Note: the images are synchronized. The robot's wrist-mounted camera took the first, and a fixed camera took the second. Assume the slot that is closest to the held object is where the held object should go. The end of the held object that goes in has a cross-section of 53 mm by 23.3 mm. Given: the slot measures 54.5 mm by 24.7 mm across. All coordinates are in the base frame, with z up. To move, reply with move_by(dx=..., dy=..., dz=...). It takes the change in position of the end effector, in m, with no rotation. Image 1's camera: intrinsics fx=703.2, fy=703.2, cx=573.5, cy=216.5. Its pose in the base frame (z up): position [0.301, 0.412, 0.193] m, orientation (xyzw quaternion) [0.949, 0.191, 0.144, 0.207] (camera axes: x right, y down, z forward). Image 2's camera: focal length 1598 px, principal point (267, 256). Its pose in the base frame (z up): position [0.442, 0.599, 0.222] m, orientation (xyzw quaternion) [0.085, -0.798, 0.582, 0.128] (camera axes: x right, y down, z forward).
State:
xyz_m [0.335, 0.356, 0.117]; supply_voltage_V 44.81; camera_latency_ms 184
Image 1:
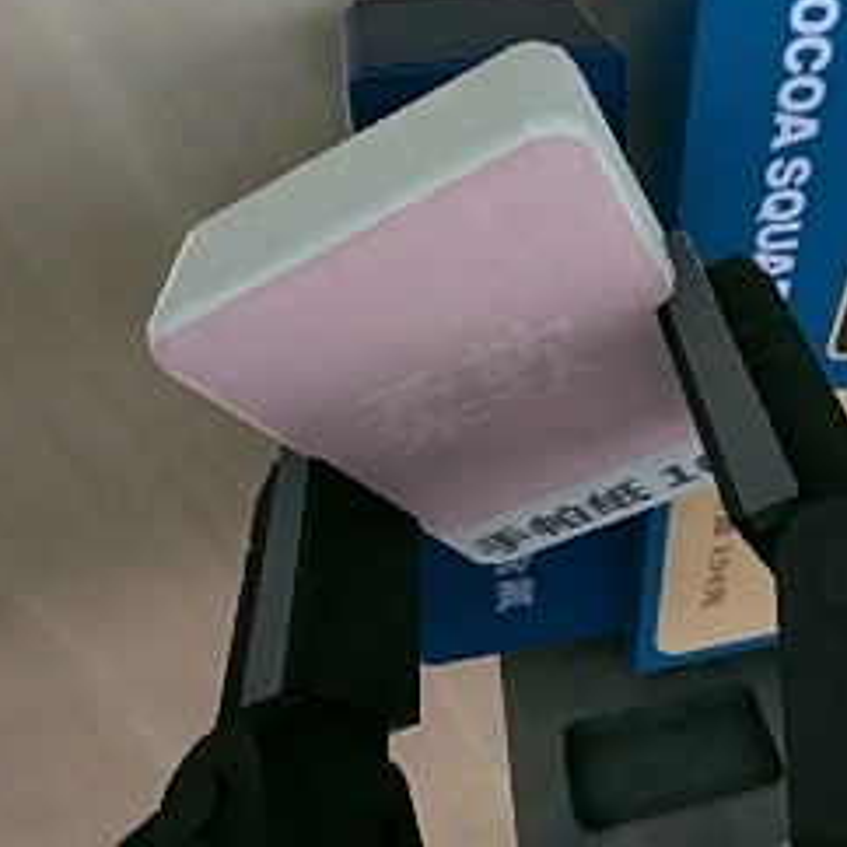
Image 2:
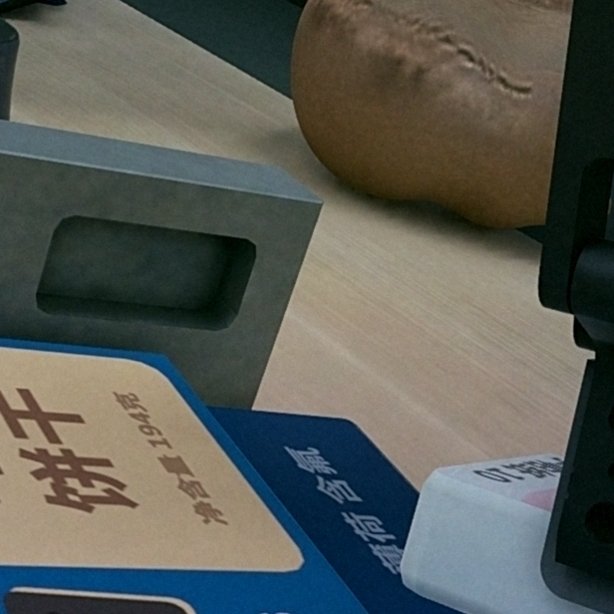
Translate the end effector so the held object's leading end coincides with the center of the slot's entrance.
move_by(dx=0.065, dy=-0.091, dz=-0.005)
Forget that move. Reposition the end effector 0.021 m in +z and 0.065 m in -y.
move_by(dx=0.000, dy=-0.065, dz=0.021)
